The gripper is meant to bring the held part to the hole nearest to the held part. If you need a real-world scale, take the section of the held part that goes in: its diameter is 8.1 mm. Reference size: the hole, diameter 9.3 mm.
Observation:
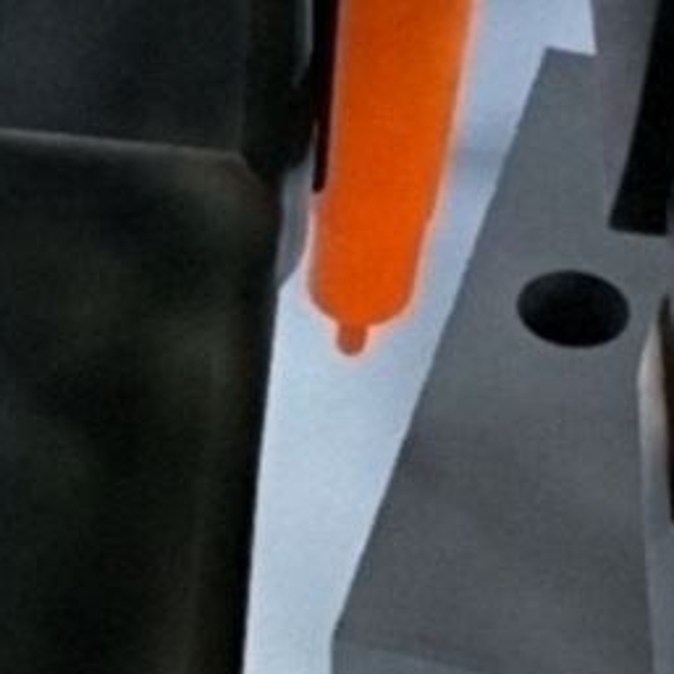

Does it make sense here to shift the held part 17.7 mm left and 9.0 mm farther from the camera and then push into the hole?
Not yet. That move goes the wrong way. Swing the held part's rear end 5° left and 13° farther from the camera, pivoting on its leading end. Move the held part 17.7 mm right and 9.0 mm farther from the camera. Then push it straight in.
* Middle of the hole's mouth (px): (573, 308)
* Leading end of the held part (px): (349, 349)
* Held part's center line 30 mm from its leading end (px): (385, 105)
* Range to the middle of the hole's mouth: 15.8 cm
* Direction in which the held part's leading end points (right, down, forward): [-0.08, 0.59, 0.80]
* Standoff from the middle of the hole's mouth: 2.2 mm
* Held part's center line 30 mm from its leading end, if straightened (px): (354, 33)
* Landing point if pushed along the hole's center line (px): (348, 369)
